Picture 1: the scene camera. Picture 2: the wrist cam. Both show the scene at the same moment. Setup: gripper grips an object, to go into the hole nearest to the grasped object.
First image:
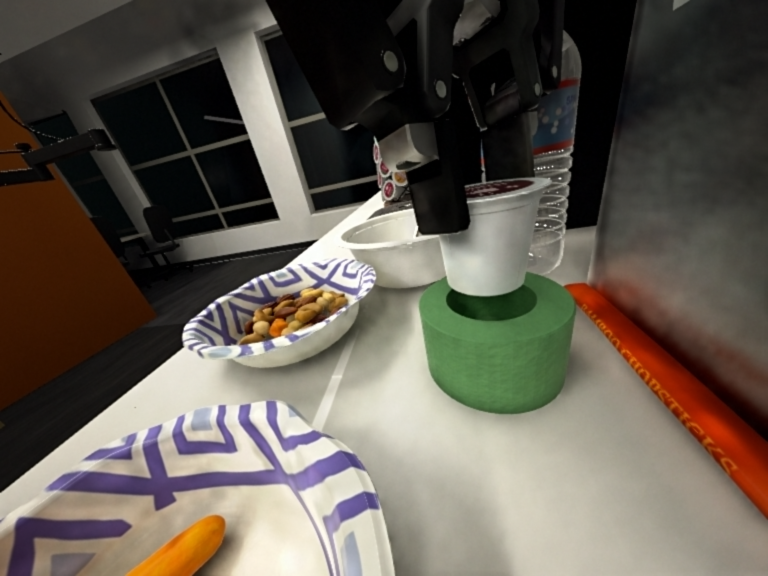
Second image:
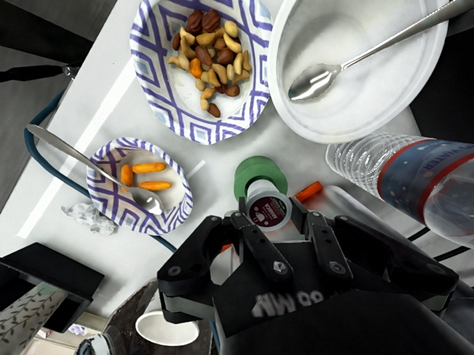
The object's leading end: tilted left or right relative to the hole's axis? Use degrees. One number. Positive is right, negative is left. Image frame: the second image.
-1
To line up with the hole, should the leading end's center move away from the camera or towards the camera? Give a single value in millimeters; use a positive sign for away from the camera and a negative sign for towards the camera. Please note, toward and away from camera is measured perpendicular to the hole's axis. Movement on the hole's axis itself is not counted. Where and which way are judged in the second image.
2.2
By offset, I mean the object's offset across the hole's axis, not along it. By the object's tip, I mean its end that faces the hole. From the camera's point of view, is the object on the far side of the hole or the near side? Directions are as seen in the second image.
The near side
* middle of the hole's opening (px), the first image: (488, 296)
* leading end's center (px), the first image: (484, 280)
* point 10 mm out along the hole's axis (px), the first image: (488, 279)
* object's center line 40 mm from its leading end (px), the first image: (482, 199)
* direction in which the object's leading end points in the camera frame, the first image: [0.19, 0.89, 0.42]
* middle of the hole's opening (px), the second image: (260, 190)
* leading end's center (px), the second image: (261, 191)
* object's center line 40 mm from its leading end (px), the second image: (267, 209)
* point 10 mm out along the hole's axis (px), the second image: (261, 193)
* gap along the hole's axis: 9.1 mm
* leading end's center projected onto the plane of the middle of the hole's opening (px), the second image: (260, 188)
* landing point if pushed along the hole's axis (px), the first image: (484, 295)
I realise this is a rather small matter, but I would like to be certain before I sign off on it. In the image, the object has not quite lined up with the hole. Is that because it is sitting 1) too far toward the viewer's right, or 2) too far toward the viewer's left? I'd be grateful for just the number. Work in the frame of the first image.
2
